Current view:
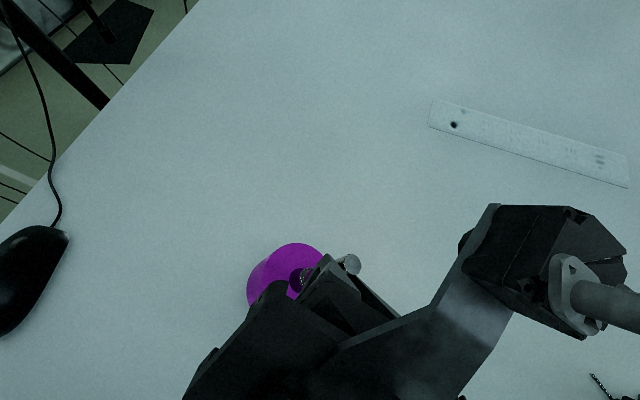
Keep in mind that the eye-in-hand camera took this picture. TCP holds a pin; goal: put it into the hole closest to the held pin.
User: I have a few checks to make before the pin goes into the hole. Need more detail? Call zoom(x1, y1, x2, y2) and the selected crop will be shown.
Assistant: zoom(290, 230, 400, 340)
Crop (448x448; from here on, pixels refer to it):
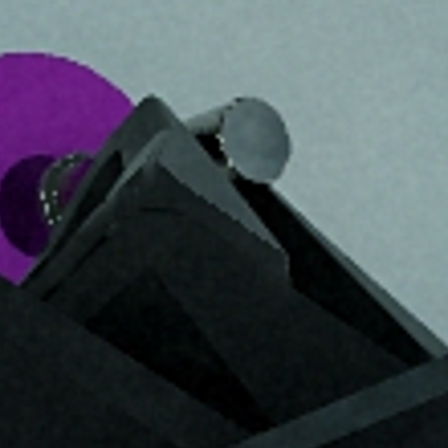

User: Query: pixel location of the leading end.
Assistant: [78, 200]

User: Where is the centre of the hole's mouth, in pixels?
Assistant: [42, 205]

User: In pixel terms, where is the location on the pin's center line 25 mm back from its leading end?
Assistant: [136, 181]

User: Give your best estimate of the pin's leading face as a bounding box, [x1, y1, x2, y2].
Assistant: [36, 153, 119, 249]

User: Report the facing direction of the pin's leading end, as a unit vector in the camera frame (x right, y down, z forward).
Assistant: [-0.47, 0.40, 0.79]

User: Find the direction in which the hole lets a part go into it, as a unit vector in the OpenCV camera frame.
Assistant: [-0.47, 0.41, 0.78]

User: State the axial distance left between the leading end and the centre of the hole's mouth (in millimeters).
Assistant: 20.3

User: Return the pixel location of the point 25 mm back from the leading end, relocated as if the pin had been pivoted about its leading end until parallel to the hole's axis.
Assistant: [136, 179]

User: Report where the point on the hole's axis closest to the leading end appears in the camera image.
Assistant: [82, 190]

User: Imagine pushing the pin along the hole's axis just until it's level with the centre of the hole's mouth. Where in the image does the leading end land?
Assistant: [38, 215]

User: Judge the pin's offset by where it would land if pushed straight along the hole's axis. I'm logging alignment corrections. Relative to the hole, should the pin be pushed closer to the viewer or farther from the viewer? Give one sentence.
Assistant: It should be pushed farther from the viewer.

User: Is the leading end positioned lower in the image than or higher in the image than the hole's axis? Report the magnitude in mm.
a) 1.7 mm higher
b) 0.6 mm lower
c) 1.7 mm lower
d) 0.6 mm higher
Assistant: c
